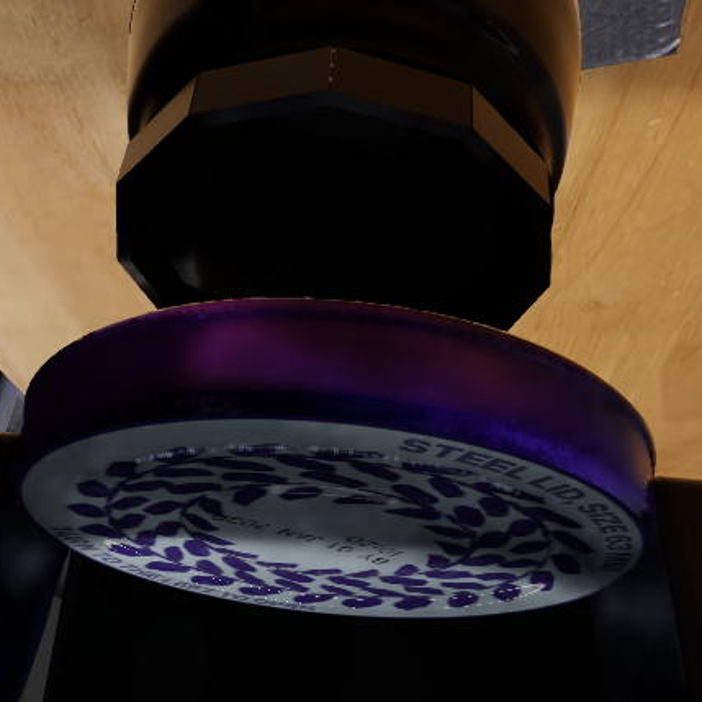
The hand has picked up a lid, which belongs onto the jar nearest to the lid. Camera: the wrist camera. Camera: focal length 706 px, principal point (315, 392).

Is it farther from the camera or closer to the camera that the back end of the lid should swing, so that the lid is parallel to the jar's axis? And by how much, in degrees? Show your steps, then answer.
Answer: Leading end at (331, 471)
10 mm back along its center line: (324, 558)
If it were straight, that would be at (324, 559)
The difference has a component of 0.5 px closer to the camera
At about 2.38 px/mm, that's 0.5 / 2.38 = 0.2 mm
Its back end leans asin(0.2 / 10) = 1° that way, so its leading end points farther from the camera
Final answer: farther, 1°
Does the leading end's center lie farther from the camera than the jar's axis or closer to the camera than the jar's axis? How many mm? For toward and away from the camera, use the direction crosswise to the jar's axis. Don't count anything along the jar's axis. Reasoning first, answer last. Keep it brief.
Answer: Leading end at (331, 471), jar at (329, 273)
Gap along the axis ≈ 31.2 mm
Pushed straight on, it lands at (349, 254)
Its miss has a component of 20.7 px closer to the camera
Scale that way ≈ 4.56 px/mm
Offset = 20.7 / 4.56 = 4.5 mm
Final answer: closer, 4.5 mm
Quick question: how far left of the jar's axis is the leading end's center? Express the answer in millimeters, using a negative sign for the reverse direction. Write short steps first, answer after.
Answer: Leading end at (331, 471), jar at (329, 273)
Gap along the axis ≈ 31.2 mm
Pushed straight on, it lands at (349, 254)
Its miss has a component of 18.3 px right
Scale that way ≈ 7.3 px/mm
Offset = 18.3 / 7.3 = 2.5 mm
Final answer: -2.5
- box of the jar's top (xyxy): [113, 92, 553, 377]
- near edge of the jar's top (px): (342, 92)
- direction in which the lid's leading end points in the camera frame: [0.09, -0.87, 0.48]
